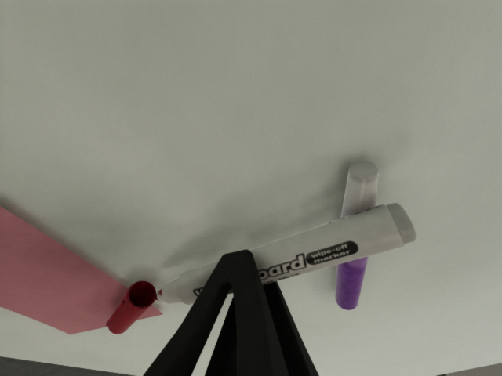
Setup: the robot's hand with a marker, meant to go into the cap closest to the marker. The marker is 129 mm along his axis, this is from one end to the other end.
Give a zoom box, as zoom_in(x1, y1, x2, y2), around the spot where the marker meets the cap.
zoom_in(110, 230, 210, 330)
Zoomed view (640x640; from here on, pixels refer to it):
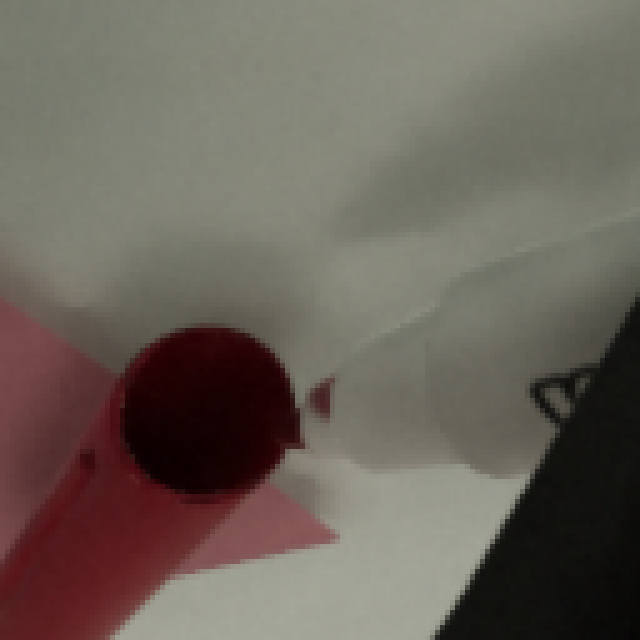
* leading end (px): [274, 436]
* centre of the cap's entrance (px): [207, 410]
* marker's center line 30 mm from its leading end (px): [545, 354]
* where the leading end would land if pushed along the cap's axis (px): [258, 455]
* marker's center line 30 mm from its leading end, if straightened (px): [417, 273]
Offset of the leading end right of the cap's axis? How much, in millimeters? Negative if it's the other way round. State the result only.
5.4
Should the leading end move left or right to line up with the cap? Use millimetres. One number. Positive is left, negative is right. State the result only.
5.4
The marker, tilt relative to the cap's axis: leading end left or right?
left
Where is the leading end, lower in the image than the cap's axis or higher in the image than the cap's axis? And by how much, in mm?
lower, 2.4 mm
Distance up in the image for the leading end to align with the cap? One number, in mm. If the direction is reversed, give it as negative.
2.4
